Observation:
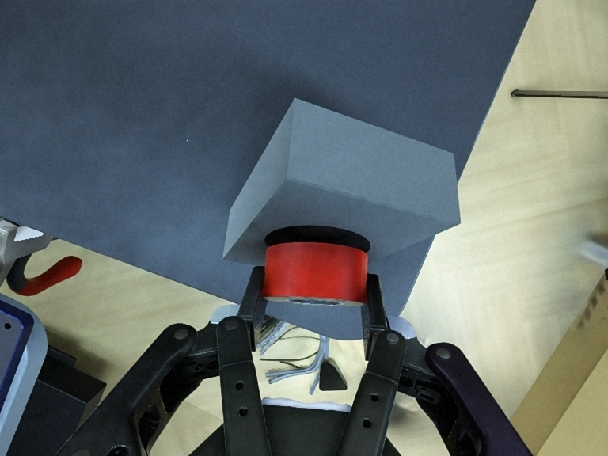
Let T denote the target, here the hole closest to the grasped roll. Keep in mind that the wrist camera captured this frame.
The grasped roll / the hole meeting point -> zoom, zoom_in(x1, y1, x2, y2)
zoom_in(230, 180, 400, 350)
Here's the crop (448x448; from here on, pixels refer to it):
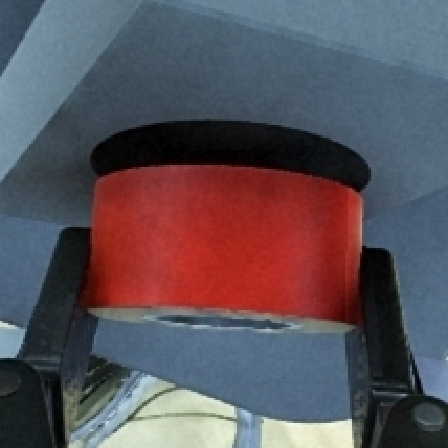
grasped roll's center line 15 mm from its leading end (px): [223, 271]
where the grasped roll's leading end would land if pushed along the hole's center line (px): [228, 181]
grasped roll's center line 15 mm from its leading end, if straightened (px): [223, 270]
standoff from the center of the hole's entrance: 0.003 m
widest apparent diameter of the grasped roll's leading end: 268 px
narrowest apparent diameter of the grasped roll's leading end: 53 px
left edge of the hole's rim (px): [90, 164]
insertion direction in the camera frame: [0.07, -0.93, 0.37]
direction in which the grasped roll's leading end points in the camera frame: [0.06, -0.96, 0.27]
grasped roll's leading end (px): [228, 194]
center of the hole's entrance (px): [229, 173]
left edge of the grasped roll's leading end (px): [96, 187]

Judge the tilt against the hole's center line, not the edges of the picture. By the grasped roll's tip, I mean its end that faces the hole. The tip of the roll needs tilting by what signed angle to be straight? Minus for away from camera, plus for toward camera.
-6°

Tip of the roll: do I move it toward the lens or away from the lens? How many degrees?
Away from the lens, 6°

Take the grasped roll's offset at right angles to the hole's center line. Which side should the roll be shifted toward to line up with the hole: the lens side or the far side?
the lens side
